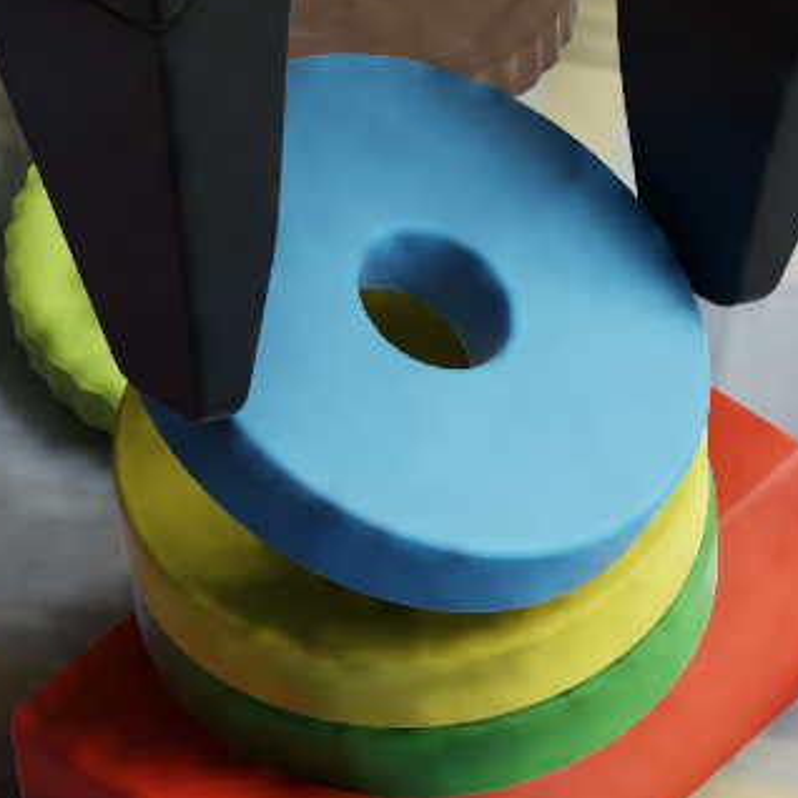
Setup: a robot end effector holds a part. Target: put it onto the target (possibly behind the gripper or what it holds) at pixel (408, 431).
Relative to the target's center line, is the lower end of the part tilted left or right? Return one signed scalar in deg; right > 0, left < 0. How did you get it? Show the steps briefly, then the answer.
Lower end at [393, 359]
10 mm back along its center line: [447, 281]
If it were straight, that would be at [386, 265]
The difference has a component of 60.5 px right
At about 13.99 px/mm, that's 60.5 / 13.99 = 4.3 mm
Its upper end leans asin(4.3 / 10) = 25° that way, so its lower end points left
=> -25
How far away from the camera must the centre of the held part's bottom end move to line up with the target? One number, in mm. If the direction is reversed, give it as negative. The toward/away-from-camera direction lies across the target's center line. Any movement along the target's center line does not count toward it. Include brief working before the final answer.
Lower end at [393, 359], target at [408, 431]
Gap along the axis ≈ 10.5 mm
Pushed straight on, it lands at [400, 454]
Its miss has a component of 21.9 px towards the camera
Scale that way ≈ 10.16 px/mm
Offset = 21.9 / 10.16 = 2.2 mm
=> 2.2
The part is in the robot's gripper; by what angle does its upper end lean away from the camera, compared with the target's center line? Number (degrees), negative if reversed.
-6
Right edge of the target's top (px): [708, 408]
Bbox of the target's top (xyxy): [109, 215, 707, 662]
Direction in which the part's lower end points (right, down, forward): [-0.40, 0.57, 0.72]
